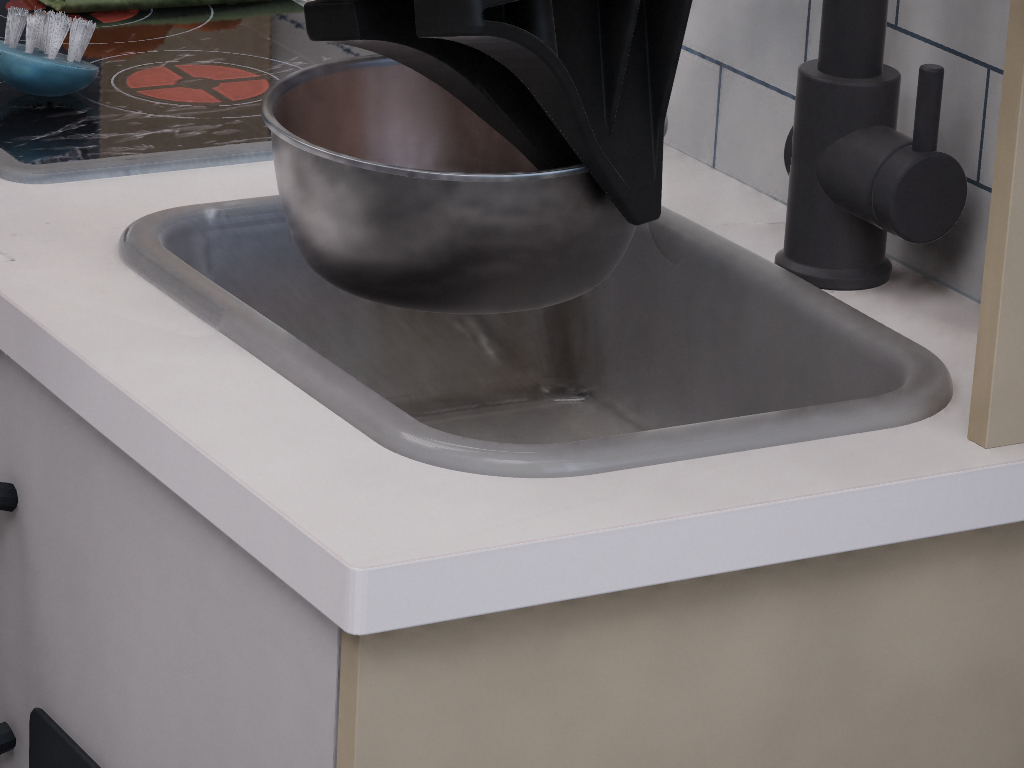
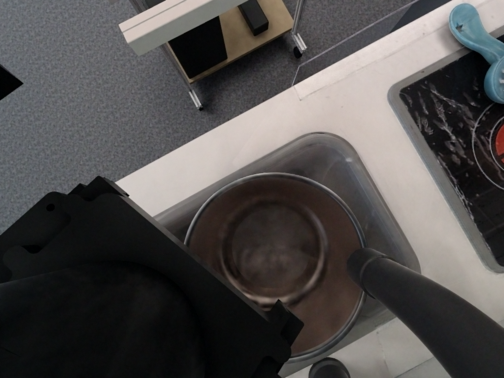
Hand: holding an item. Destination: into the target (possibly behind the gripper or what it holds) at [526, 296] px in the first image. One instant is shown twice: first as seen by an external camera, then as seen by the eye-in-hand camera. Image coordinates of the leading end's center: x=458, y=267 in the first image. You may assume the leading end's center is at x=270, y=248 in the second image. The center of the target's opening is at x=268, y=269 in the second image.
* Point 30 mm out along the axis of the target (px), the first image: x=531, y=200
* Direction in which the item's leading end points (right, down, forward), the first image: [-0.04, 0.93, 0.36]
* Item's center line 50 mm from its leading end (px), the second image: x=273, y=266
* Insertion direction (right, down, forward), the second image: [0.02, 0.04, 1.00]
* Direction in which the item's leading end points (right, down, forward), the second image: [0.05, 0.05, 1.00]
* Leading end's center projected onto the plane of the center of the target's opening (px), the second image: x=270, y=246
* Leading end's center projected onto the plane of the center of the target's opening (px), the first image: x=457, y=292
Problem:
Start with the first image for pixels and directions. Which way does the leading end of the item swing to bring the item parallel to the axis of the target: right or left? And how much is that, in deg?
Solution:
Left, 1°
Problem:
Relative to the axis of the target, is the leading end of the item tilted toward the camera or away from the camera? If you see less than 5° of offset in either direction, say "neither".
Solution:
neither
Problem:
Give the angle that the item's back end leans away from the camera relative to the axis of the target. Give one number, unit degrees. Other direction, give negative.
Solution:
-2
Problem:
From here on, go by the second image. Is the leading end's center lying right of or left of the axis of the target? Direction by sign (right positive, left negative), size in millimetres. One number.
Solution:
+5.4
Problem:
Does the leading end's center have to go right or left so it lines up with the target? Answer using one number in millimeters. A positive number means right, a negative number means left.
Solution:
-5.4
